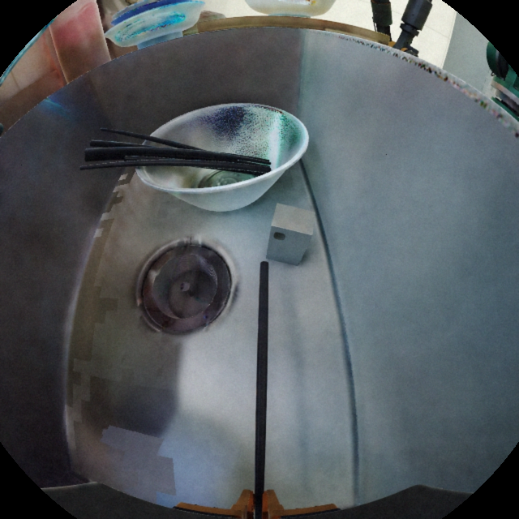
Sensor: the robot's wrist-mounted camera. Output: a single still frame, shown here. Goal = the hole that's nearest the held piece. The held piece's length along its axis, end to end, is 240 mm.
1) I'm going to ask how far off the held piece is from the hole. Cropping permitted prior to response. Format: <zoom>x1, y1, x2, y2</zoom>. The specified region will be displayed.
<zoom>240, 210, 340, 310</zoom>
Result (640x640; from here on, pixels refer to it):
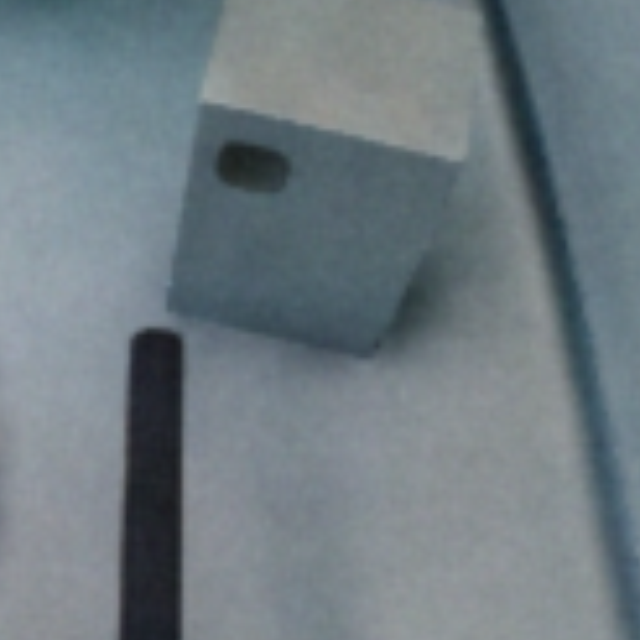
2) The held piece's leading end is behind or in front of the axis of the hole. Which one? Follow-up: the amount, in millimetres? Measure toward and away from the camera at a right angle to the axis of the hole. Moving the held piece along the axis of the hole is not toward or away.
Behind, 4.8 mm
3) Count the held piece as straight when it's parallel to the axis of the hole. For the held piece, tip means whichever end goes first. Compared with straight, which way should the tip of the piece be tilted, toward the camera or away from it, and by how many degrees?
Toward the camera, 9°
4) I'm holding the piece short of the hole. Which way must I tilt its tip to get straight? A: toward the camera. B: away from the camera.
A
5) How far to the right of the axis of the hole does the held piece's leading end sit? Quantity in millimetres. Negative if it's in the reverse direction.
-7.2
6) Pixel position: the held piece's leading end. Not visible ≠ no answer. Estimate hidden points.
[155, 342]
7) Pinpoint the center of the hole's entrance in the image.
[252, 168]
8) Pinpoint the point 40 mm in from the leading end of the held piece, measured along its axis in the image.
[151, 621]
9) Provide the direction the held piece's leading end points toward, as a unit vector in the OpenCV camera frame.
[0.02, -0.80, 0.60]
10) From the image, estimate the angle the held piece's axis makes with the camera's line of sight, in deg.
54°
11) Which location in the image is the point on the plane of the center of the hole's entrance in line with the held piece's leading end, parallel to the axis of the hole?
[198, 175]
